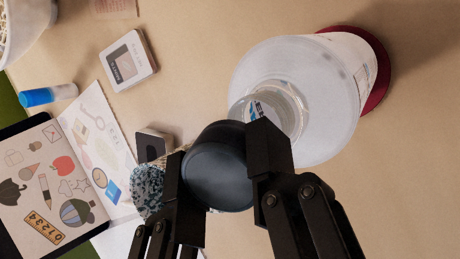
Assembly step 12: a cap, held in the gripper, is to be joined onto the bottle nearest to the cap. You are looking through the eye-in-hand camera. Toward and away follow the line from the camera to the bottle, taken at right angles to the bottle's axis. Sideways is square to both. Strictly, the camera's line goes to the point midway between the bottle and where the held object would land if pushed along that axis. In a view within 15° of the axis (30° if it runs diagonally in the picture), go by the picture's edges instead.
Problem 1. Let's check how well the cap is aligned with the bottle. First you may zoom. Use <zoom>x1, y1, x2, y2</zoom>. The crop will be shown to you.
<zoom>160, 70, 310, 220</zoom>
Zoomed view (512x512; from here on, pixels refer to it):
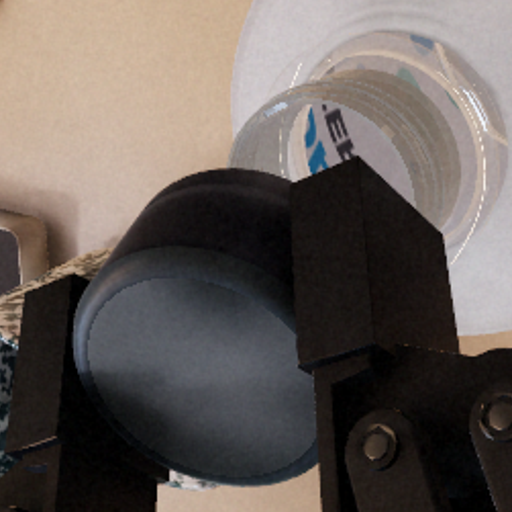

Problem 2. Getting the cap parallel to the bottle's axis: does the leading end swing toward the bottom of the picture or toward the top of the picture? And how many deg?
down, 15 degrees

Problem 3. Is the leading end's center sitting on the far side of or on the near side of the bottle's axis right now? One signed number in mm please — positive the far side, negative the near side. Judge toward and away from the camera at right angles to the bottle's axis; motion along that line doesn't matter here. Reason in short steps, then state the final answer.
Leading end at (253,284), bottle at (317,199)
Gap along the axis ≈ 5.1 mm
Pushed straight on, it lands at (273,269)
Its miss has a component of 76.6 px to the far side
Scale that way ≈ 7.21 px/mm
Offset = 76.6 / 7.21 = 10.6 mm
Final answer: 10.6

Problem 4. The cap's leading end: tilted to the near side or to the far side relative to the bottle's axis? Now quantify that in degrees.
0 degrees
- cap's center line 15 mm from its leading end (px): (211,365)
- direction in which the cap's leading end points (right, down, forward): [0.30, -0.49, 0.82]
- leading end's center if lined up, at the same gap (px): (298,212)
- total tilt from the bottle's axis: 15 degrees
